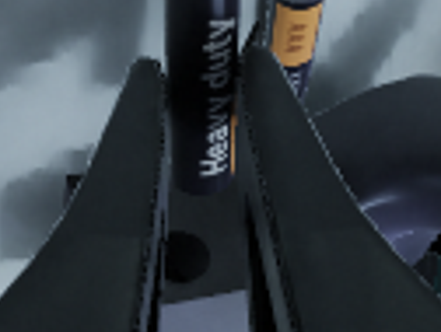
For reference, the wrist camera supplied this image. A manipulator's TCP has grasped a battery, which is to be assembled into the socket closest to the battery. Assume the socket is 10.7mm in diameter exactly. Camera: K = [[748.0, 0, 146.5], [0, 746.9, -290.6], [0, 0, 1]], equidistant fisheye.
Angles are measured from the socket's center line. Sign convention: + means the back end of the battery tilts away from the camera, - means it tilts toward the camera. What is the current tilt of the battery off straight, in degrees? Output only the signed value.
+4
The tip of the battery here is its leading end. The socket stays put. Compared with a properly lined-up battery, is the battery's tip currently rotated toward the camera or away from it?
The tip is rotated 4° toward the camera.
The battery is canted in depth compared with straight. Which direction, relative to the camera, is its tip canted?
Toward the camera
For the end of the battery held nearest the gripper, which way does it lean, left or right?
left
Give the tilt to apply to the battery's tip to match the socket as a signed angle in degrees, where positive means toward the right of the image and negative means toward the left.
-11°
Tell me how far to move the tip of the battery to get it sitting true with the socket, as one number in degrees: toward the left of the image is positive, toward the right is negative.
11°
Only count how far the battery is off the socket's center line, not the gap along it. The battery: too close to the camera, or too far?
Too far
